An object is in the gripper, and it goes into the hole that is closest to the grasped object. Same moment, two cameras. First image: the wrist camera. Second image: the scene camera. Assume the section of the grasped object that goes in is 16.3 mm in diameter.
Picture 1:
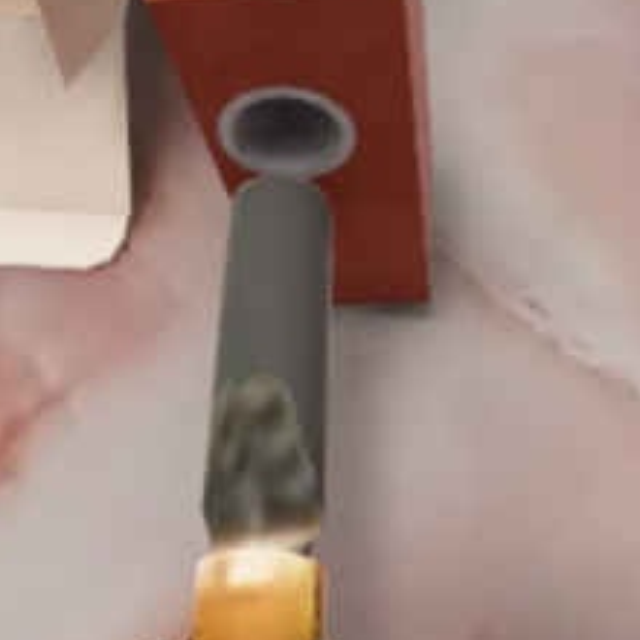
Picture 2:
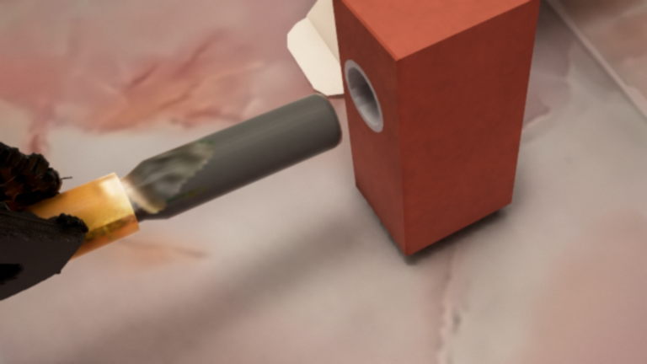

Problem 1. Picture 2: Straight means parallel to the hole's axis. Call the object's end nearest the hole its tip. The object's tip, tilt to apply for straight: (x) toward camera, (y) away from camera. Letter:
x

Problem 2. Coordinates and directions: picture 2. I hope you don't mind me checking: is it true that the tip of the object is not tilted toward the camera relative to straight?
Yes

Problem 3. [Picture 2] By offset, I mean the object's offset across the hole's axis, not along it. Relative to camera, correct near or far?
Near

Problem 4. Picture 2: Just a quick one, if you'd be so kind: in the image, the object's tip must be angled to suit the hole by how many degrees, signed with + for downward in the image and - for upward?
-2.3°

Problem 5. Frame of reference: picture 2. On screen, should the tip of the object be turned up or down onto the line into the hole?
up

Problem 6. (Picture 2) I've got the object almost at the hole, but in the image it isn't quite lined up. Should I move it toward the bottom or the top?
top
